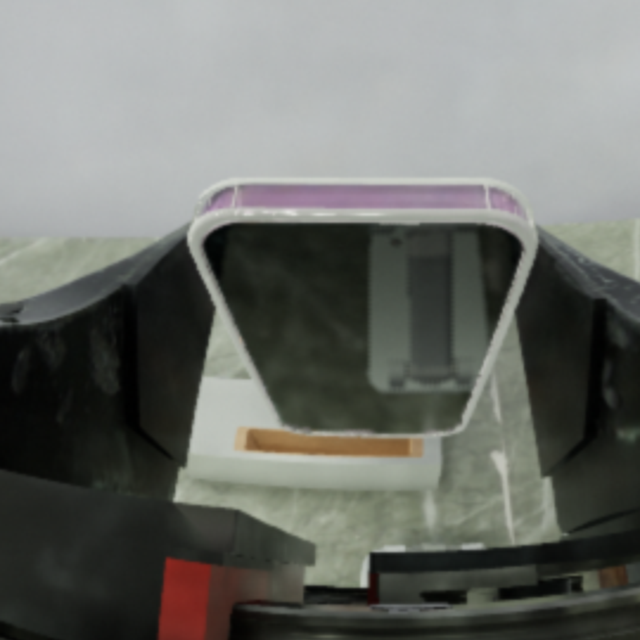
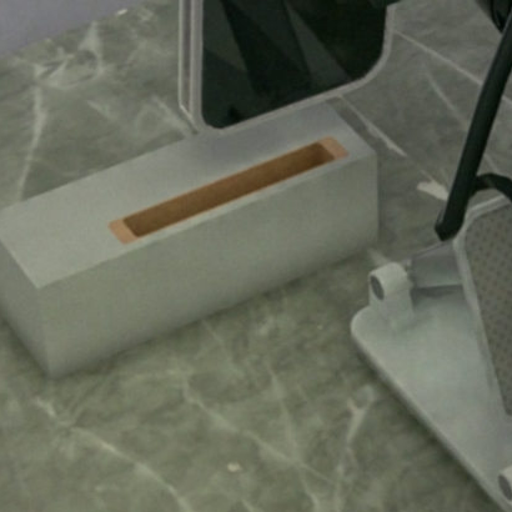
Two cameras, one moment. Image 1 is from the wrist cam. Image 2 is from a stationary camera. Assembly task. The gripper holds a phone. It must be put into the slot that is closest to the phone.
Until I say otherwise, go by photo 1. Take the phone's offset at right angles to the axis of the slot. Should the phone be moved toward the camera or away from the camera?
away from the camera
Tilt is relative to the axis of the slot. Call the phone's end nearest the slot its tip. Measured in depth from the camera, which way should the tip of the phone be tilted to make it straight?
Toward the camera
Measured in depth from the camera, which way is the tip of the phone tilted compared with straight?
Away from the camera
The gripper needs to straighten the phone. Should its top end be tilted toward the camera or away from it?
away
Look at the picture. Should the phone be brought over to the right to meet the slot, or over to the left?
left
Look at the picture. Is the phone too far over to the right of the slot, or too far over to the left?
right
